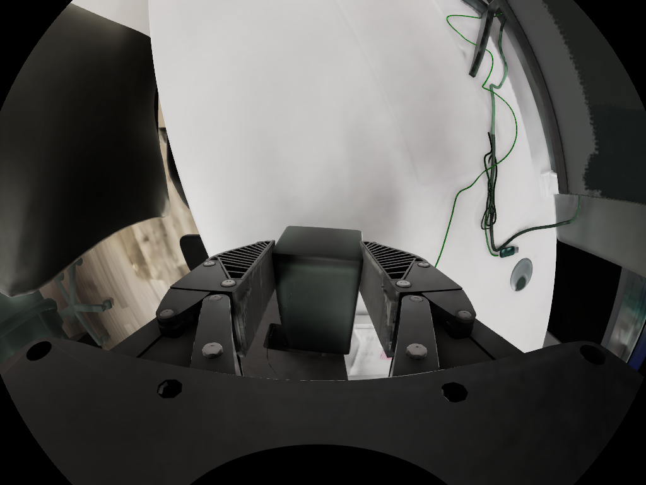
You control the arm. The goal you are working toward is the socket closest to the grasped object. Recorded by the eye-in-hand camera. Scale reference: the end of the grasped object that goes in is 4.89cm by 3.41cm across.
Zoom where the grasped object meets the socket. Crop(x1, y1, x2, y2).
crop(220, 230, 450, 460)
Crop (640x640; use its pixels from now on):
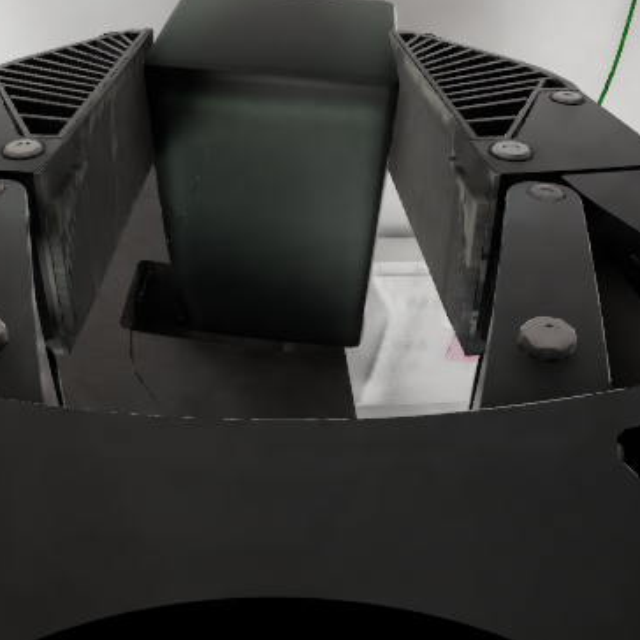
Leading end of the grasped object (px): (278, 295)
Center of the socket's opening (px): (214, 304)
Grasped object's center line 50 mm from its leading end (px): (279, 166)
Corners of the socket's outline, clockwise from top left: (138, 258), (296, 281), (302, 353), (118, 327)
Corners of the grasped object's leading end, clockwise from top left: (208, 243), (364, 258), (359, 350), (184, 332)
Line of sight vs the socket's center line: 53°
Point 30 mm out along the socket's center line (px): (227, 218)
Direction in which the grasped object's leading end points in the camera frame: [-0.01, 0.86, 0.52]
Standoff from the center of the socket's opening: 9.4 mm
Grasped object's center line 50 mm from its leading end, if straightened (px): (312, 136)
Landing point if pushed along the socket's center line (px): (273, 320)
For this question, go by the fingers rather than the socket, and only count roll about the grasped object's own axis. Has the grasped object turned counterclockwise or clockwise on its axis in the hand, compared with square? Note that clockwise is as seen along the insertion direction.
Clockwise
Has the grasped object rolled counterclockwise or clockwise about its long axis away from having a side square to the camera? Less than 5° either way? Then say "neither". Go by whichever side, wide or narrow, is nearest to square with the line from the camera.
Clockwise
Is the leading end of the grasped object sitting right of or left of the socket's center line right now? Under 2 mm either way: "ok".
Right
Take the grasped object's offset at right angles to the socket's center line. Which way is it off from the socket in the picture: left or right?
Right
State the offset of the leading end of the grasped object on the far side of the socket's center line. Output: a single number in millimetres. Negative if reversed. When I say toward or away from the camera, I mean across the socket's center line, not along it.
-2.5
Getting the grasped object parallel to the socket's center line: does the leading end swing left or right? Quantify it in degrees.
Left, 8°
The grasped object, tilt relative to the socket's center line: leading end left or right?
Right
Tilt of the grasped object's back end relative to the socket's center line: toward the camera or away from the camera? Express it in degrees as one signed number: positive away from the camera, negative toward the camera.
-18
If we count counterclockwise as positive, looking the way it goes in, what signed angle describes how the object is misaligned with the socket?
-7°
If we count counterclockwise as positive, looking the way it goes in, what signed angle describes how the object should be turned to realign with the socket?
7°
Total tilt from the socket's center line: 20°
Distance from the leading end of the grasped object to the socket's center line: 18.0 mm
